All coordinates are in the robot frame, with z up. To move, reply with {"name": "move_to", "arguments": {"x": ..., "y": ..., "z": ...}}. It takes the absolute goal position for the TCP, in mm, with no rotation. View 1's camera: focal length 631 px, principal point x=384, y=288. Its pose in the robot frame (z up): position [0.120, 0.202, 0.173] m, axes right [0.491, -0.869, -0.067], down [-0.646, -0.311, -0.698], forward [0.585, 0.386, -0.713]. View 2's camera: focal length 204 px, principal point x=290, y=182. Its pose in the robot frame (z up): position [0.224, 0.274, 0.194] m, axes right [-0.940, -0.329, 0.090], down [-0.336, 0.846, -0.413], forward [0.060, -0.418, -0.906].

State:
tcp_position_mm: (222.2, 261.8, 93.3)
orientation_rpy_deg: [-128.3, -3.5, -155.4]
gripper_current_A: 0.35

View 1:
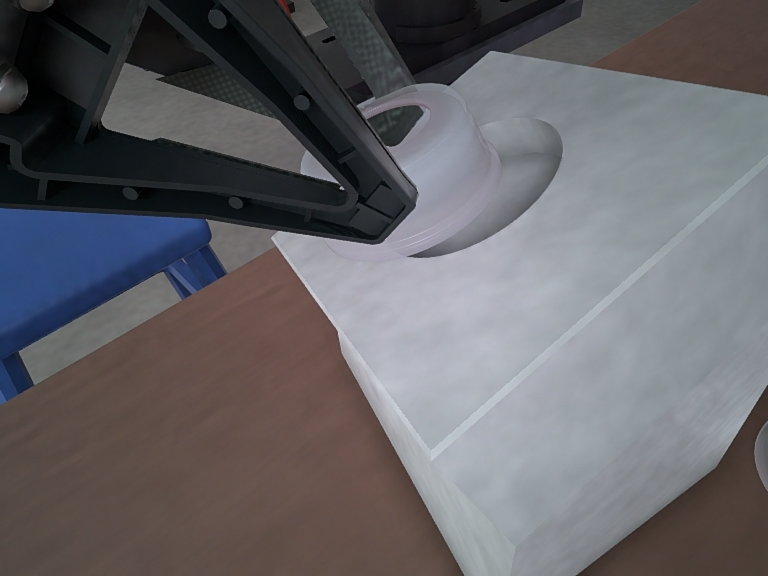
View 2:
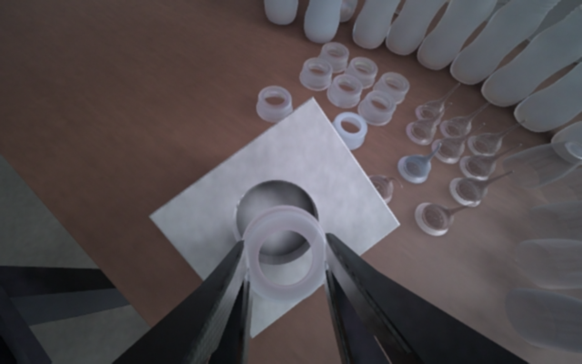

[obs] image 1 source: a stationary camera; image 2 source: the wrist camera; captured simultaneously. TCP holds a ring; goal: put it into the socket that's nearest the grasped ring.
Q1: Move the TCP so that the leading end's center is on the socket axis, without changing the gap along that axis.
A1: {"name": "move_to", "arguments": {"x": 229.9, "y": 253.6, "z": 98.9}}
